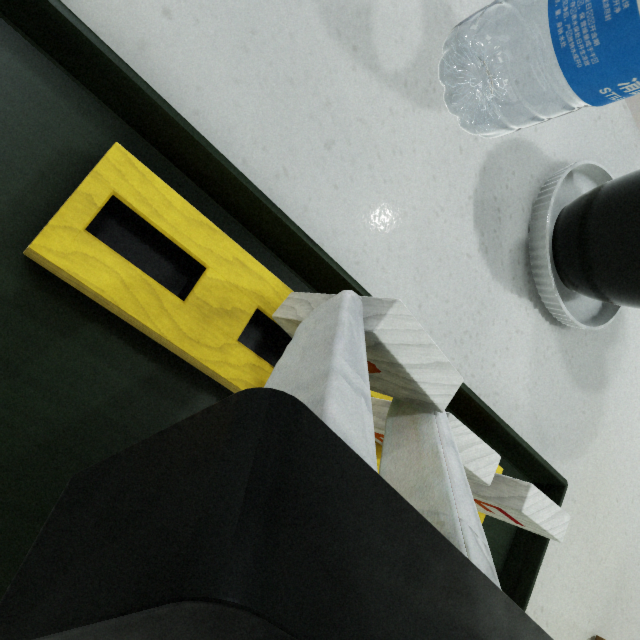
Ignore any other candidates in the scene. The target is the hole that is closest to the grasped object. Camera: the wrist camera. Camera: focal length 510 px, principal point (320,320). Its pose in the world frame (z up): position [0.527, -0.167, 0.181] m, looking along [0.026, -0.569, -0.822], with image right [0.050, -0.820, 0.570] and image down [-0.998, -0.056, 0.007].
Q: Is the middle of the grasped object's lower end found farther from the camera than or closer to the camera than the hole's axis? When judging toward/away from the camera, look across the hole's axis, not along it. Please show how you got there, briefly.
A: Leading end at (312,335), hole at (285,351)
Gap along the axis ≈ 9.0 mm
Pushed straight in, it lands at (298,335)
Its miss has a component of 11.8 px farther from the camera
Scale that way ≈ 2.35 px/mm
Offset = 11.8 / 2.35 = 5.0 mm
Answer: Farther

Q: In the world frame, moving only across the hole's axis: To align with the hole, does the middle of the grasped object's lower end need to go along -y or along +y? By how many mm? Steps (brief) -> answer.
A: Move down in the image ≈ 6.4 mm, along [-1.00, 0.04, 0.00]
Move farther from the camera ≈ -5.0 mm, along [-0.04, -1.00, 0.00]
y: 6.4 × 0.04 + -5.0 × -1.0 = 5.3 mm
Answer: +y, 5.3 mm

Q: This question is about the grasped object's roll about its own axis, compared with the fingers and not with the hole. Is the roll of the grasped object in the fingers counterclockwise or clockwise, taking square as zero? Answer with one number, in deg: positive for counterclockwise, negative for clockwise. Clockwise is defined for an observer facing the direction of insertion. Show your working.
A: Across its leading end, its midline runs from (301,348) to (322,323)
Square in the fingers, that would run from (301,348) to (322,323)
So it's rolled about 0°
Answer: 0

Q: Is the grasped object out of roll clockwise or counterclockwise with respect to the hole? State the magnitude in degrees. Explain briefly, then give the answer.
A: Across its leading end, its midline runs from (301,348) to (322,323)
Matched to the hole, that would run from (303,350) to (320,321)
So it's rolled about 7° clockwise
Answer: Clockwise, 7°

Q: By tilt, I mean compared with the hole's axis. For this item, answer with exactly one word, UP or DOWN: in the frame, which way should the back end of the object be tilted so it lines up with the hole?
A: UP

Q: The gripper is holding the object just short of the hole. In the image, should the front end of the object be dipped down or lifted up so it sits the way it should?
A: down

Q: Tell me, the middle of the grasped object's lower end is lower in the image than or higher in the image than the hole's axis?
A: Higher

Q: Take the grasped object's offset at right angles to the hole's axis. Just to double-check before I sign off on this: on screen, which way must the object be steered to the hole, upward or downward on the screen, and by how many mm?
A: Downward, 6.4 mm

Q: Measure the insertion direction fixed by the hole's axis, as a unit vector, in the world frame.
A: [0.00, 0.00, -1.00]

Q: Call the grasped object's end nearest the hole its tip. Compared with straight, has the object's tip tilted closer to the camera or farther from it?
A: Farther from the camera.

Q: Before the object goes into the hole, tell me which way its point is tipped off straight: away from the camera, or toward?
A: Away

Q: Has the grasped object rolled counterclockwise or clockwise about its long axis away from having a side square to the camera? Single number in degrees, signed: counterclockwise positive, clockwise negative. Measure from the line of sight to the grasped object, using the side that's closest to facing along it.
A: -31

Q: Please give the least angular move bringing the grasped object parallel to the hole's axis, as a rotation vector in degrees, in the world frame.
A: [3, 4, 0]

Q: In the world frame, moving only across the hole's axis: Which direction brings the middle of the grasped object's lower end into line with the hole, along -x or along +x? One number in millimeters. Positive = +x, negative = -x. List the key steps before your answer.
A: Move down in the image ≈ 6.4 mm, along [-1.00, 0.04, 0.00]
Move farther from the camera ≈ -5.0 mm, along [-0.04, -1.00, 0.00]
x: 6.4 × -1.0 + -5.0 × -0.04 = -6.2 mm
Answer: -6.2

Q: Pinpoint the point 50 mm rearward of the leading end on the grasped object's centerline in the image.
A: (407,355)

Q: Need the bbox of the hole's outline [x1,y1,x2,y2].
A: [236, 306, 327, 393]

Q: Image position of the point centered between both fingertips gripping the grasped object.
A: (376,348)

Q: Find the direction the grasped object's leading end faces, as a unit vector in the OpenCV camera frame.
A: [-0.53, -0.08, 0.85]

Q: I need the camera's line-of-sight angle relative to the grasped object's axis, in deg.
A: 31°

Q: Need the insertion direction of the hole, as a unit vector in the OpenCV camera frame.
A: [-0.57, -0.01, 0.82]
